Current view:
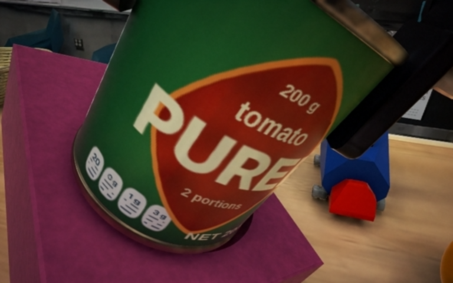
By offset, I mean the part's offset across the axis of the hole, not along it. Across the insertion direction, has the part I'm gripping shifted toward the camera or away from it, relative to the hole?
It has shifted toward the camera.

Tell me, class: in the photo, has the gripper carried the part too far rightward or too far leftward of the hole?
It has carried it too far leftward.

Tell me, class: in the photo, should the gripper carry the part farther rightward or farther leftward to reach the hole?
It should carry it farther rightward.

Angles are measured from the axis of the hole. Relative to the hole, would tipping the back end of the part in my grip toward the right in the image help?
No

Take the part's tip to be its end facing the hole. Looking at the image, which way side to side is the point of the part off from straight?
Left

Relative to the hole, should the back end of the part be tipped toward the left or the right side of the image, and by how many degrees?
Toward the left side, 3 degrees
